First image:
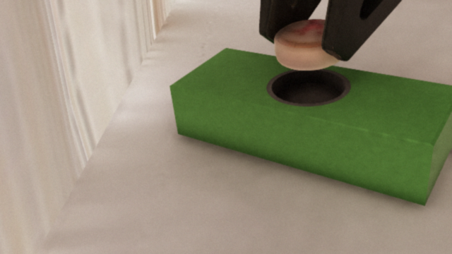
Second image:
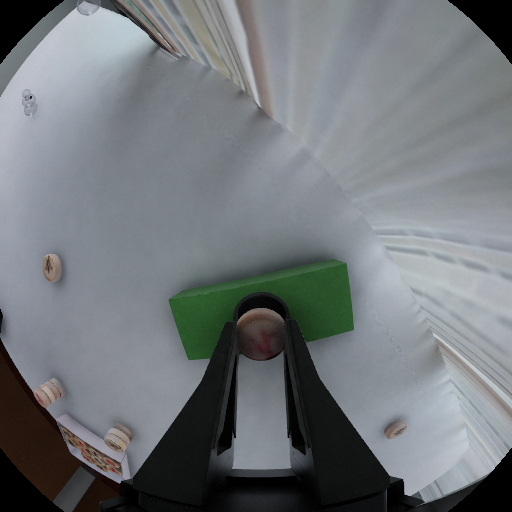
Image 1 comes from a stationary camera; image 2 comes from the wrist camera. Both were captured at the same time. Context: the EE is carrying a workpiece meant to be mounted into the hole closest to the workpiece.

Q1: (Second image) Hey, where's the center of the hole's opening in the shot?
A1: (261, 319)
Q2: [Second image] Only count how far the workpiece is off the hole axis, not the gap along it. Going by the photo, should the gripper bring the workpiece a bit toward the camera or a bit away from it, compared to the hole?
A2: A bit toward the camera, 1.9 mm.
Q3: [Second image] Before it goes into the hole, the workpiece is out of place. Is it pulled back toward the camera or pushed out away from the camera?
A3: Pushed out
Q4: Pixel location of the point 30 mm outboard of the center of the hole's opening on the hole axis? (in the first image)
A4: (307, 11)
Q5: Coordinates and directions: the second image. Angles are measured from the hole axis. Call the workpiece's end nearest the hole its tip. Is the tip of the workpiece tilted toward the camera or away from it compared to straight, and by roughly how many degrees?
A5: Away from the camera, 4°
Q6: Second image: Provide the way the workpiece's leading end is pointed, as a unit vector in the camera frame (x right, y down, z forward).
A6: [0.03, -0.03, 1.00]
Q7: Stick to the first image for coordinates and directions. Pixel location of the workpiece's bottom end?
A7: (310, 56)
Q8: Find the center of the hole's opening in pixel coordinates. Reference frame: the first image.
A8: (308, 85)
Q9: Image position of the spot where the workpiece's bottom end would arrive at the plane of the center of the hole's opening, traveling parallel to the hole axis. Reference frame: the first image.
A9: (311, 84)
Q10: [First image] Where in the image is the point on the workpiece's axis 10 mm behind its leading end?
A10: (309, 31)
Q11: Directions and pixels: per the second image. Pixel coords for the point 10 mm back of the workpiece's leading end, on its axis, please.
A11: (261, 338)
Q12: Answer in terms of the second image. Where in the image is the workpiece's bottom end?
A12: (261, 331)
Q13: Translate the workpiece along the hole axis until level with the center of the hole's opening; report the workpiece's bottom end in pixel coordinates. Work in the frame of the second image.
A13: (261, 322)
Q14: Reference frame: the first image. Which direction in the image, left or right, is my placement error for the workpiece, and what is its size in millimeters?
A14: Right, 1.2 mm
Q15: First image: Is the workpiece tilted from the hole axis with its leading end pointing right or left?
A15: Right
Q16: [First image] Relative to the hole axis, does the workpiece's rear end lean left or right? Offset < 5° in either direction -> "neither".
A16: neither
